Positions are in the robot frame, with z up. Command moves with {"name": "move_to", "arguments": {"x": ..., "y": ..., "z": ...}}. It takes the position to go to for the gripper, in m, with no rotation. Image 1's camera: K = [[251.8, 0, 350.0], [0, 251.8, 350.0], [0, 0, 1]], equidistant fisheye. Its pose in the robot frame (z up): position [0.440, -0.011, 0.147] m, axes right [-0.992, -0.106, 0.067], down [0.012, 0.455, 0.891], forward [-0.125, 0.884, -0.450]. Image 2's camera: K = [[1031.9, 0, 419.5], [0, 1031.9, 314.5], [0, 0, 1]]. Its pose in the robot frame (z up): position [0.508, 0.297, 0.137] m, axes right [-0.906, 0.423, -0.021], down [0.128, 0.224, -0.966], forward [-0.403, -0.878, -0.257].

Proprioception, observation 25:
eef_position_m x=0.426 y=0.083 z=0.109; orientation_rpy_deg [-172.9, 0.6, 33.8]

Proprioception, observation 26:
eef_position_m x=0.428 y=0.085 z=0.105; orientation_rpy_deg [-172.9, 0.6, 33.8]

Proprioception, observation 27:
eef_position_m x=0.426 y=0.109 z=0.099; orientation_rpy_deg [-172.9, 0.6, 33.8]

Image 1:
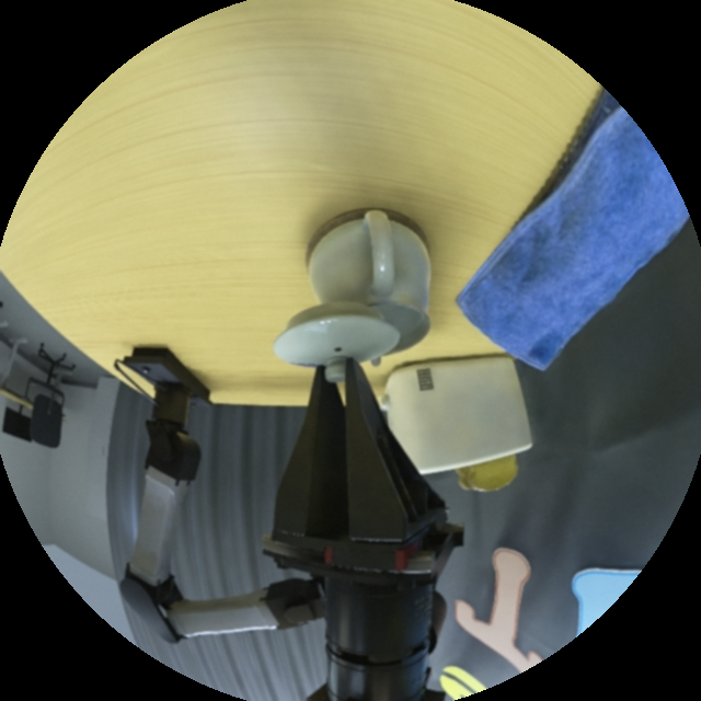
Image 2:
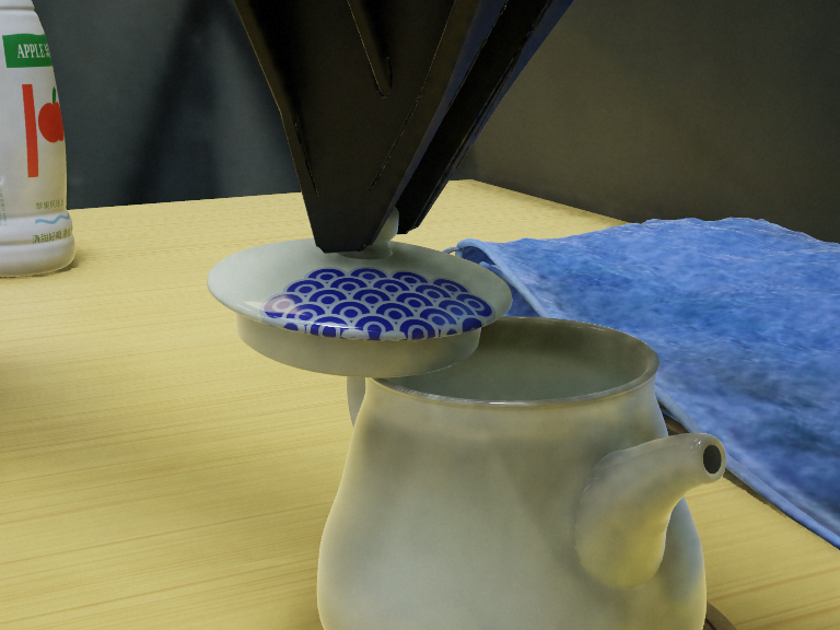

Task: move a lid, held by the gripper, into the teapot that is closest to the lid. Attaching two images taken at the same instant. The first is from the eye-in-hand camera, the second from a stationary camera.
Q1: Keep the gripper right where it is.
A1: {"name": "move_to", "arguments": {"x": 0.426, "y": 0.109, "z": 0.099}}

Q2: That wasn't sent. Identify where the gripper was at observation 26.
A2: x=0.428 y=0.085 z=0.105
